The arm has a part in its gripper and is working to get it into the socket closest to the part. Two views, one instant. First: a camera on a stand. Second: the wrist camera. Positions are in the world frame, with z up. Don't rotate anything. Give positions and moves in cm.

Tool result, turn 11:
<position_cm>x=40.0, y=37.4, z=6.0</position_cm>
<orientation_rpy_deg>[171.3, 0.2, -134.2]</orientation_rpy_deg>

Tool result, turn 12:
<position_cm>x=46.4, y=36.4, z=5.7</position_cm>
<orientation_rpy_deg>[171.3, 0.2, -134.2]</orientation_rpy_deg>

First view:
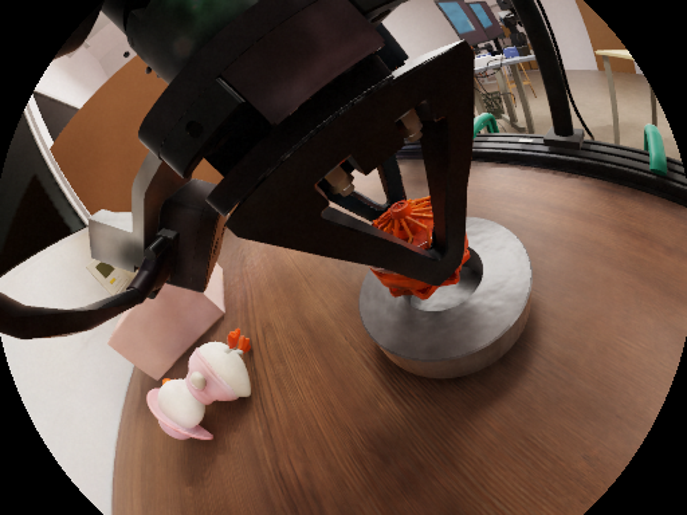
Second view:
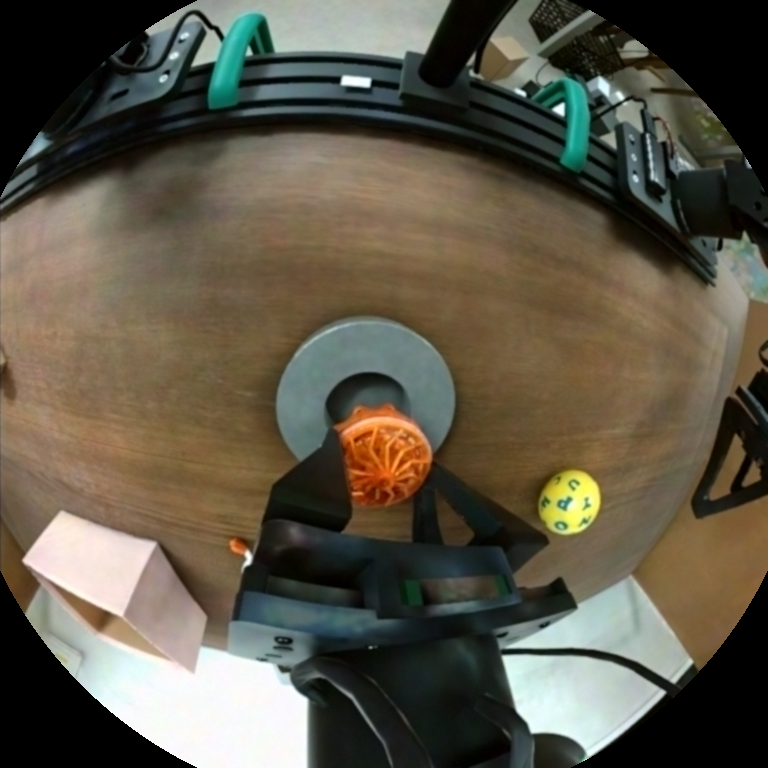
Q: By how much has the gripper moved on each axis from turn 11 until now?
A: x=6.4, y=-1.0, z=-0.3
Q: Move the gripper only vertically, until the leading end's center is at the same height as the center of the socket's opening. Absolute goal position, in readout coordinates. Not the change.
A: x=46.4, y=36.4, z=3.8
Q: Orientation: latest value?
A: [171.3, 0.2, -134.2]
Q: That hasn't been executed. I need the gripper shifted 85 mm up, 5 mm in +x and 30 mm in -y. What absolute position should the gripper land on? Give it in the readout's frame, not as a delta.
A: x=46.9, y=33.4, z=14.2
